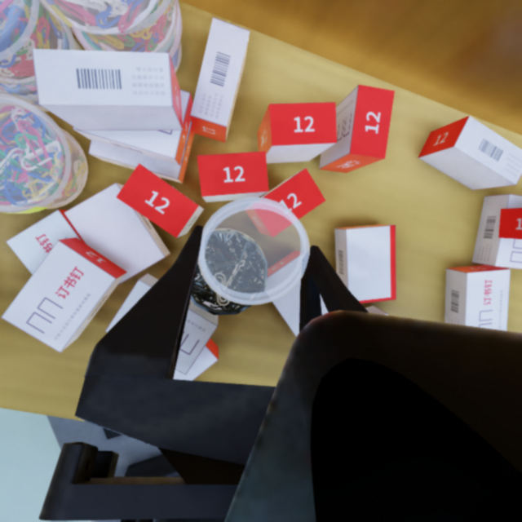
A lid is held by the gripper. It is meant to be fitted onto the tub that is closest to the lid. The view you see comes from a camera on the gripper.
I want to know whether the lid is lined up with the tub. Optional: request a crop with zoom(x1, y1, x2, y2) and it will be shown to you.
zoom(140, 70, 400, 330)
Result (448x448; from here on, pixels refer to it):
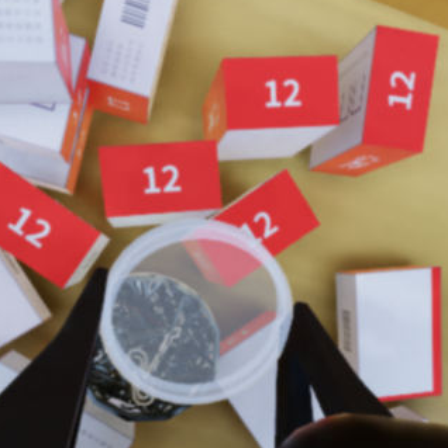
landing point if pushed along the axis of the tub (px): [190, 306]
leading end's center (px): [195, 311]

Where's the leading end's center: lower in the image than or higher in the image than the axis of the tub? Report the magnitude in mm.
higher, 14.2 mm

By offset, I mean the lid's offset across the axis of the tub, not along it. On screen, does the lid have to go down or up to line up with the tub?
Down
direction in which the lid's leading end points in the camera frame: [-0.13, -0.40, 0.91]

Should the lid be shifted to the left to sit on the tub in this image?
Yes
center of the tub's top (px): [147, 350]
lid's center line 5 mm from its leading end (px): [197, 317]

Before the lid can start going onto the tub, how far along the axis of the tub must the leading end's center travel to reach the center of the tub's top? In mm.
Hard to tell from nearly end-on: probably 11 to 29 mm. A side view would settle it.

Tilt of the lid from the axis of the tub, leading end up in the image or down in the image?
up

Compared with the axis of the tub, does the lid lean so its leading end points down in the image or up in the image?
up
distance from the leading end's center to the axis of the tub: 20.1 mm
